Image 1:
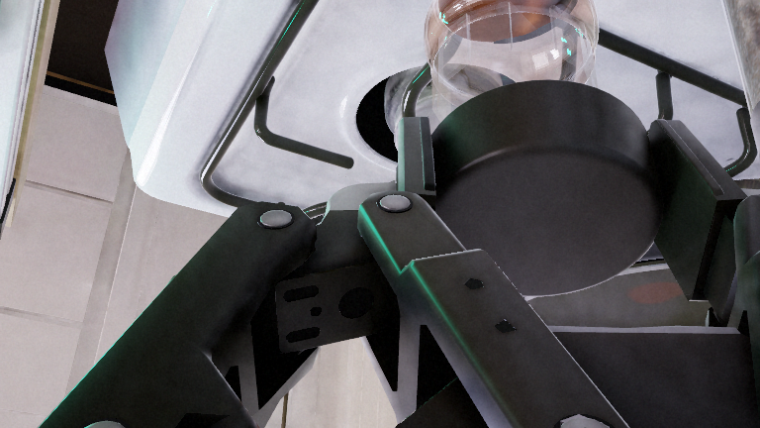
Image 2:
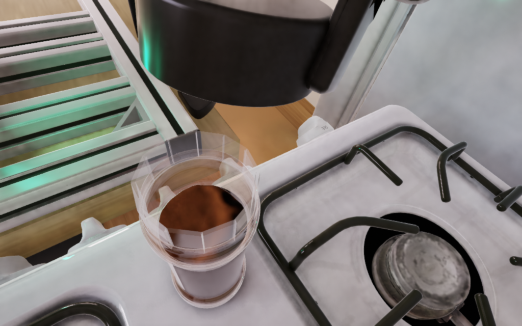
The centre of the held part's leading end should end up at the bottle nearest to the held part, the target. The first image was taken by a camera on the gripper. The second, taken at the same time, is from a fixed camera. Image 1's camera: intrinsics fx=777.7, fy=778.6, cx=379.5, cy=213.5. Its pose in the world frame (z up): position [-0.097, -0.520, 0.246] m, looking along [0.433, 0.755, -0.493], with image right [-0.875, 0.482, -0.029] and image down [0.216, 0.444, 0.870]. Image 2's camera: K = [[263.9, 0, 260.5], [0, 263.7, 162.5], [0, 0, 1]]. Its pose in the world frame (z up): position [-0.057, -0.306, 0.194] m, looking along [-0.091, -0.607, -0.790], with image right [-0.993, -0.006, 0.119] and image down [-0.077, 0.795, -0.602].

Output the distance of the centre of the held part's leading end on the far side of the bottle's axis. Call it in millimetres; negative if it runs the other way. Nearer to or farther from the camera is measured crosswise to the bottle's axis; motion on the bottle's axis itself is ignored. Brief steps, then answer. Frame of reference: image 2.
Image 2: leading end at (232, 62), bottle at (198, 175)
Image 1: leading end at (533, 166), bottle at (514, 102)
Let g be the gap along the axis, d the offset away from image 2's camera, and s the offset to the right in image 2
s ≈ 11.8 mm
In image 2 it looks 32.0 mm out along the axis: 0.57 g + 0.82 d - 0.09 s = 32.0
In image 1 it looks 14.5 mm out along the axis: 0.79 g - 0.55 d - 0.26 s = 14.5
Solving: g = 33.9 mm, d = 16.8 mm
So: 16.8

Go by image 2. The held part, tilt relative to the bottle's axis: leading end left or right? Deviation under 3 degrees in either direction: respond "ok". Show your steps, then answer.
Leading end at (232, 62)
10 mm back along its center line: (237, 25)
If it were straight, that would be at (234, 28)
The difference has a component of 3.8 px right
At about 3.76 px/mm, that's 3.8 / 3.76 = 1.0 mm
Its tail end leans asin(1.0 / 10) = 6° that way, so its leading end points left
So: Left

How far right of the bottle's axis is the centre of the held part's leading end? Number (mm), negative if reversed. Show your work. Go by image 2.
Leading end at (232, 62), bottle at (198, 175)
Gap along the axis ≈ 33.8 mm
Pushed straight on, it lands at (229, 139)
Its miss has a component of 32.1 px right
Scale that way ≈ 2.72 px/mm
Offset = 32.1 / 2.72 = 11.8 mm
So: 11.8

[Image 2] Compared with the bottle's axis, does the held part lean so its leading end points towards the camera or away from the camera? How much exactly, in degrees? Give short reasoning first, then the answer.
Leading end at (232, 62)
10 mm back along its center line: (237, 25)
If it were straight, that would be at (234, 28)
The difference has a component of 3.2 px away from the camera
At about 1.87 px/mm, that's 3.2 / 1.87 = 1.7 mm
Its tail end leans asin(1.7 / 10) = 10° that way, so its leading end points towards the camera
So: Towards, 10 degrees
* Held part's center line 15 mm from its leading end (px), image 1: (539, 217)
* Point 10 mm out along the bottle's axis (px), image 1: (516, 133)
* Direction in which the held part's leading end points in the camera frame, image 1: [0.05, -0.75, 0.66]
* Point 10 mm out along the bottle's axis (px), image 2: (196, 158)
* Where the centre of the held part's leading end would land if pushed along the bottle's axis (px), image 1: (524, 50)

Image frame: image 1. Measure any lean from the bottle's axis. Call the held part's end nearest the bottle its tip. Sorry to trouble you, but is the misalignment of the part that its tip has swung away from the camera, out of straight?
Yes

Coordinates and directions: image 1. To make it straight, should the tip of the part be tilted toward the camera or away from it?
The tip should be tilted 11° toward the camera.

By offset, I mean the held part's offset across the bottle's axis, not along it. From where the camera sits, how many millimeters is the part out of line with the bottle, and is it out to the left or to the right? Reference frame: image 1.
3.6 mm, to the right

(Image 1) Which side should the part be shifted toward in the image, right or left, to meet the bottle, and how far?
Left, 3.6 mm
